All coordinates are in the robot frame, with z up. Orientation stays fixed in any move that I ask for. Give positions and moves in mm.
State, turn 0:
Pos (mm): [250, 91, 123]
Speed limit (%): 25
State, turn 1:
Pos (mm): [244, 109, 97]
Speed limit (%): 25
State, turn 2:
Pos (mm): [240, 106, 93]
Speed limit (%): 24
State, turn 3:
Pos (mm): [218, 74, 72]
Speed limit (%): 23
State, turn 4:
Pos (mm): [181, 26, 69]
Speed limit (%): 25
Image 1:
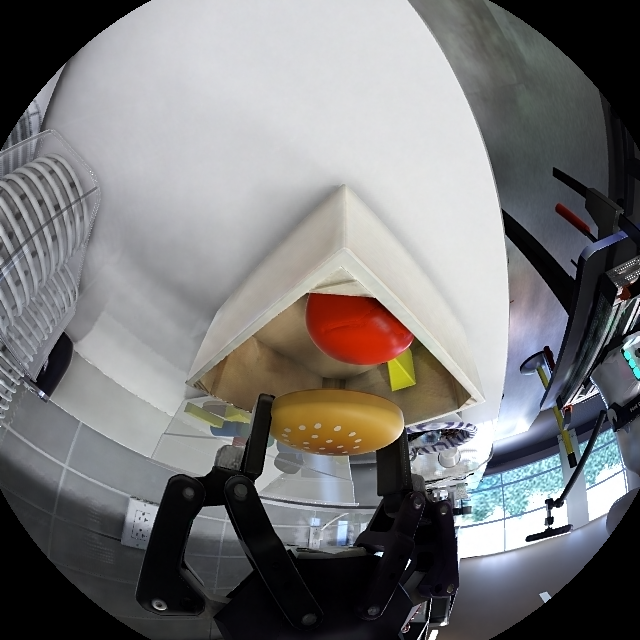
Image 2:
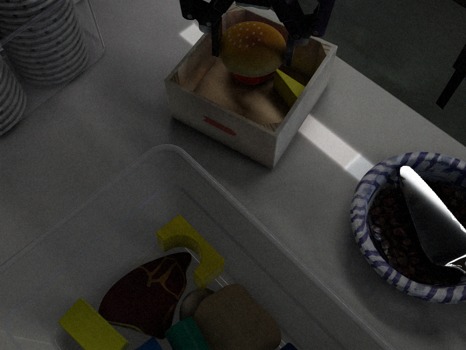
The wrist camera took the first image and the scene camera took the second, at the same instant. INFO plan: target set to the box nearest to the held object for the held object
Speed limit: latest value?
25%
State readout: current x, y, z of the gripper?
[181, 26, 69]
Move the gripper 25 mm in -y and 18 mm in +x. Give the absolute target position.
[199, 1, 69]
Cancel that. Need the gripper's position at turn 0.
[250, 91, 123]
